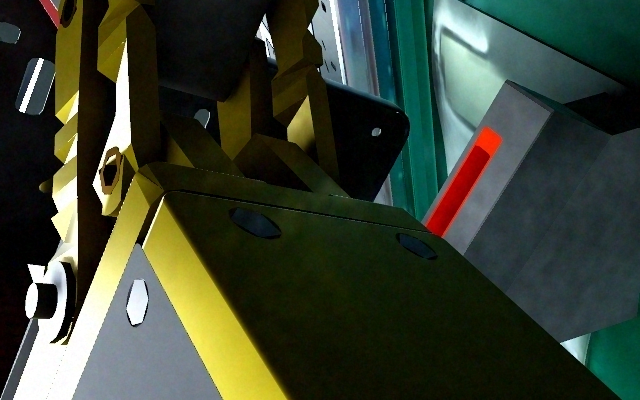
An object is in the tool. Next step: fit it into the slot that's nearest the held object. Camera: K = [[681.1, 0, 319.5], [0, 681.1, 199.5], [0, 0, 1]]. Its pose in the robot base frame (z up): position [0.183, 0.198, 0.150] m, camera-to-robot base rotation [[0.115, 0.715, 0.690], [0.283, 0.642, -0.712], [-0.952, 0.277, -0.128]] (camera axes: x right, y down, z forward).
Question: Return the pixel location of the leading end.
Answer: [362, 207]
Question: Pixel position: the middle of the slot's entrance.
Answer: [430, 236]
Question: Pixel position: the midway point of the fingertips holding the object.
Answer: [14, 106]
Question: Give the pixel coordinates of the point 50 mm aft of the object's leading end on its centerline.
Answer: [237, 178]
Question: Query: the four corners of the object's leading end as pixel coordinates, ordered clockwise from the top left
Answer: [401, 117], [414, 127], [326, 291], [316, 278]
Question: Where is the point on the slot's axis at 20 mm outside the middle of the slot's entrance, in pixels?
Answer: [389, 226]
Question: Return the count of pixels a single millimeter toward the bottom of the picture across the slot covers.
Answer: 2.7
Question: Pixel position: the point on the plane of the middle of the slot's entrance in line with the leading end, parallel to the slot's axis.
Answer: [438, 227]
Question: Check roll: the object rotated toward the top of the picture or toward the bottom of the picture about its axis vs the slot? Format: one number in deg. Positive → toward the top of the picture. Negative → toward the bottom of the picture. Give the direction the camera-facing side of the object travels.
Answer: 1.5
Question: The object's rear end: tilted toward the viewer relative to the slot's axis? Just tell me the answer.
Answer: yes
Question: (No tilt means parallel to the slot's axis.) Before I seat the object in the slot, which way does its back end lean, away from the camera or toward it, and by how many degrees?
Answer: Toward the camera, by 4.0 degrees.
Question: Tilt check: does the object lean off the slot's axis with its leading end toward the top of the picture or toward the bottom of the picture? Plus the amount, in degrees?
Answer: up, 1.5°
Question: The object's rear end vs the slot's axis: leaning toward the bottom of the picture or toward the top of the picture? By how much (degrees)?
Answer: down, 1.5°
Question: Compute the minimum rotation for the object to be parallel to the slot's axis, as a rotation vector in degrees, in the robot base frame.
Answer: [3, 1, 3]
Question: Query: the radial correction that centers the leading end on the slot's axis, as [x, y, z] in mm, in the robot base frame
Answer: [3.8, -0.1, 2.9]
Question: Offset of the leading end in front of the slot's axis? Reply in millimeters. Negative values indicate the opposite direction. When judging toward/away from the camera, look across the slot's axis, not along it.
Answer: 2.7
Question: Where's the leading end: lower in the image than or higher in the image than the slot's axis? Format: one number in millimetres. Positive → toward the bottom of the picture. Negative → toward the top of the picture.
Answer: -4.0
